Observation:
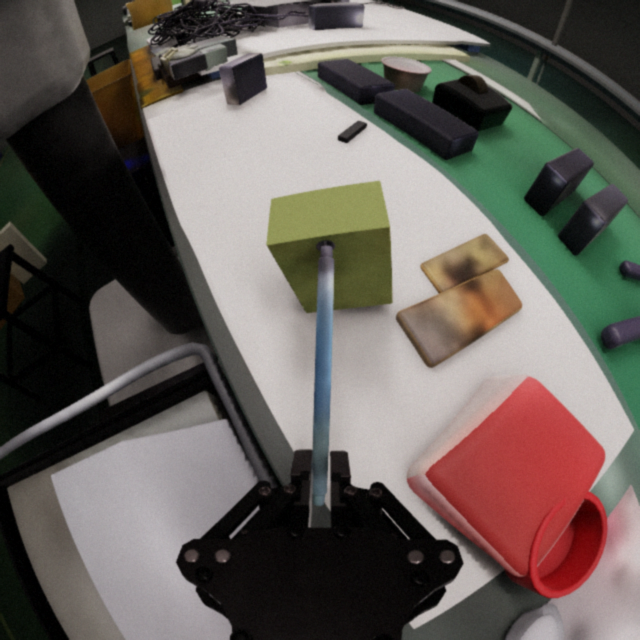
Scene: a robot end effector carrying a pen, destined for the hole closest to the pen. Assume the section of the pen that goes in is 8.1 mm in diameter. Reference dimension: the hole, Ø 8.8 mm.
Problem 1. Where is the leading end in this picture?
(326, 247)

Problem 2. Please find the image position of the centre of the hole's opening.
(325, 246)

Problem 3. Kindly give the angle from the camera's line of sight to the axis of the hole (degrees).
51

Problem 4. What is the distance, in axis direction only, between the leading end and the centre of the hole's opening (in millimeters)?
2.9

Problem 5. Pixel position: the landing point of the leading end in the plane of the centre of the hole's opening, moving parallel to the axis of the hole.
(326, 243)

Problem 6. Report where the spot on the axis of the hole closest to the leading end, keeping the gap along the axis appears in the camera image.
(325, 250)

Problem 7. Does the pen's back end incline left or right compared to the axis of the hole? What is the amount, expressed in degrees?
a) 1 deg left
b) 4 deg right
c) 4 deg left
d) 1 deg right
c

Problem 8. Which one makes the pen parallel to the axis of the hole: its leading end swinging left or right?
left

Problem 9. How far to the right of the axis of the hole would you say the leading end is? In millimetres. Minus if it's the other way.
0.5

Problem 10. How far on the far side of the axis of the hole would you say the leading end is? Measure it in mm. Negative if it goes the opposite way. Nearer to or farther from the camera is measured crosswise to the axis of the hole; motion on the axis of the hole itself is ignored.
-2.7

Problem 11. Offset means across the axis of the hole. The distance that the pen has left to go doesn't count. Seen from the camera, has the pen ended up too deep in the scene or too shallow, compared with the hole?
Too shallow

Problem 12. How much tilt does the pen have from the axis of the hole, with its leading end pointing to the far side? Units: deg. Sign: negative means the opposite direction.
-19

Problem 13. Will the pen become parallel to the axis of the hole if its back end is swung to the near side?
yes
